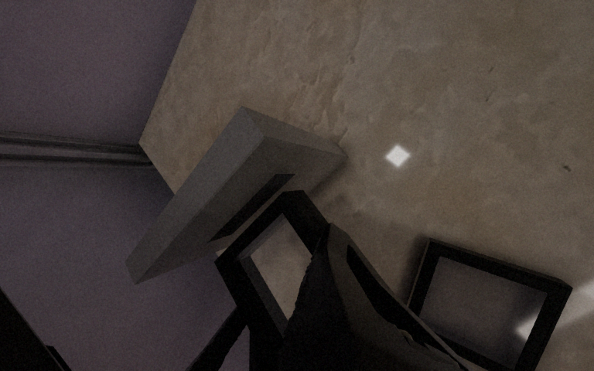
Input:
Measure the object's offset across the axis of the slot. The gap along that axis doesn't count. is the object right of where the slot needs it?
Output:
no

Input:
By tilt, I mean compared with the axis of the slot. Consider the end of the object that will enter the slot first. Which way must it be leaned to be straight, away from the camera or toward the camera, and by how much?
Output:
Toward the camera, 3°

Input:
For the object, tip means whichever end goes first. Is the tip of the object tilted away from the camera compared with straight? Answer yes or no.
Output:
yes

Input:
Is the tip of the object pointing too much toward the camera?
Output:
No
